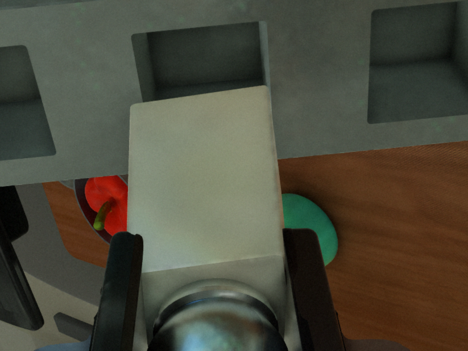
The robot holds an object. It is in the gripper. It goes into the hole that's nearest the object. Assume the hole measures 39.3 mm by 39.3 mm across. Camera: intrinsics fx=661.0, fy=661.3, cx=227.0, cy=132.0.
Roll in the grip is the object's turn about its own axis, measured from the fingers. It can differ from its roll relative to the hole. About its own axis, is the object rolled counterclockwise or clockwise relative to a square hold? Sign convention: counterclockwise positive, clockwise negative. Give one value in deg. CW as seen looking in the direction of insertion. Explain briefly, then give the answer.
Across its leading end, its midline runs from (143, 159) to (275, 141)
Square in the fingers, that would run from (142, 152) to (275, 148)
So it's rolled about 8° counterclockwise
Final answer: 8
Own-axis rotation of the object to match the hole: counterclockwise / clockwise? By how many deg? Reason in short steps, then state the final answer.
Across its leading end, its midline runs from (143, 159) to (275, 141)
Matched to the hole, that would run from (143, 156) to (275, 143)
So it's rolled about 3° counterclockwise
Final answer: 3° clockwise
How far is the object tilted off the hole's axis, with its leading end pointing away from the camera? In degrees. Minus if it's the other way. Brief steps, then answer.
Leading end at (209, 150)
50 mm back along its center line: (214, 293)
If it were straight, that would be at (215, 295)
The difference has a component of 1.8 px towards the camera
At about 3.51 px/mm, that's 1.8 / 3.51 = 0.5 mm
Its tail end leans asin(0.5 / 50) = 1° that way, so its leading end points away from the camera
Final answer: 1
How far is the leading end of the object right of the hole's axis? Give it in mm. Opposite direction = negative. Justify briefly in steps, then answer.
Leading end at (209, 150), hole at (205, 86)
Gap along the axis ≈ 33.3 mm
Pushed straight in, it lands at (206, 87)
Its miss has a component of 0.8 px right
Scale that way ≈ 3.3 px/mm
Offset = 0.8 / 3.3 = 0.2 mm
Final answer: 0.2
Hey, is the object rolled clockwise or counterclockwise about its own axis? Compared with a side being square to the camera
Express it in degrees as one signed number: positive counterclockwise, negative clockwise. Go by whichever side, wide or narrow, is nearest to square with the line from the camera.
7
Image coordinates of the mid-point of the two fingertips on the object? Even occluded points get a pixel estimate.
(214, 264)
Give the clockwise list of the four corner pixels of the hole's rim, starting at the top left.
(130, 34), (266, 20), (273, 133), (150, 145)
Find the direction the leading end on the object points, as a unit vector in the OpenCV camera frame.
[-0.04, -0.54, 0.84]
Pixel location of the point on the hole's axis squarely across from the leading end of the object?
(208, 149)
